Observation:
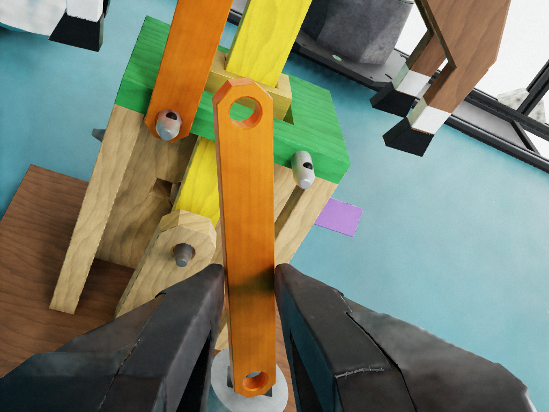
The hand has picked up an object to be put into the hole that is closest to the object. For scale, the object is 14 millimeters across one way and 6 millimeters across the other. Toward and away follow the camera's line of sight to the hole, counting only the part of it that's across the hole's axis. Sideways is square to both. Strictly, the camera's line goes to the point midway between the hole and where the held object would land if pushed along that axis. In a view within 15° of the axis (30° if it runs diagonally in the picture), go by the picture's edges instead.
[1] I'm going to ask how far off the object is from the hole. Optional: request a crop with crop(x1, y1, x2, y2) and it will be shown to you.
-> crop(190, 222, 380, 412)
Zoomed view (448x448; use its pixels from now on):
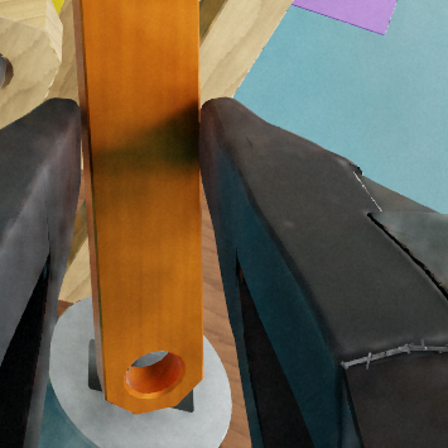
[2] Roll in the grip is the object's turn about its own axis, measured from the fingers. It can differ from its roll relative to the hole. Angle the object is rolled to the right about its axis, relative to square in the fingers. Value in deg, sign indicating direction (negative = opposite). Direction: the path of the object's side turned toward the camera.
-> 14.4
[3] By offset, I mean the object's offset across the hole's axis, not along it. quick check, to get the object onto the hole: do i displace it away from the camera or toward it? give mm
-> away from the camera, 5 mm
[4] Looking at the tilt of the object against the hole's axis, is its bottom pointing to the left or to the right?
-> right
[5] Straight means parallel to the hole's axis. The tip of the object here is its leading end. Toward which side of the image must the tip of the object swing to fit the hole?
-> Left
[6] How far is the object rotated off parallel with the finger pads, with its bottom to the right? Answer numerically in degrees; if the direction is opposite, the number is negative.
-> 1.3
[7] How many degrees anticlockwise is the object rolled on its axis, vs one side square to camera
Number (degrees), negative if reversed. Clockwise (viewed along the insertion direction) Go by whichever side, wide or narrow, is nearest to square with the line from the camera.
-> 11.8
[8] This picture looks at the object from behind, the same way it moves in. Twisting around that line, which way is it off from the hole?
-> Counterclockwise.
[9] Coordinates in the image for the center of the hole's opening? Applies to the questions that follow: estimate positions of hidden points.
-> (141, 375)
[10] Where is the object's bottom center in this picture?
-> (151, 395)
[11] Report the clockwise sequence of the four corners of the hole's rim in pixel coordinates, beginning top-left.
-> (89, 338), (191, 363), (194, 413), (87, 388)
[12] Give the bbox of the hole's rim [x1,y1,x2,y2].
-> [87, 338, 194, 413]
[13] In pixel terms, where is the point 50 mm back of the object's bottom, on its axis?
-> (139, 102)
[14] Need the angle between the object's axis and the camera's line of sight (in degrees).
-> 43.0 degrees
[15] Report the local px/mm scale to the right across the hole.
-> 6.9
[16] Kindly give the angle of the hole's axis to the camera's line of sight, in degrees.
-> 41.9 degrees
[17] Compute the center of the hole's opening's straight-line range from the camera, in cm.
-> 20.3 cm
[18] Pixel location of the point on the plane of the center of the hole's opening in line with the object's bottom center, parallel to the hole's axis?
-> (140, 410)
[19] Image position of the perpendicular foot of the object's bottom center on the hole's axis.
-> (151, 361)
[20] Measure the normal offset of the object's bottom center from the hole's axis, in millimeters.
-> 6 mm
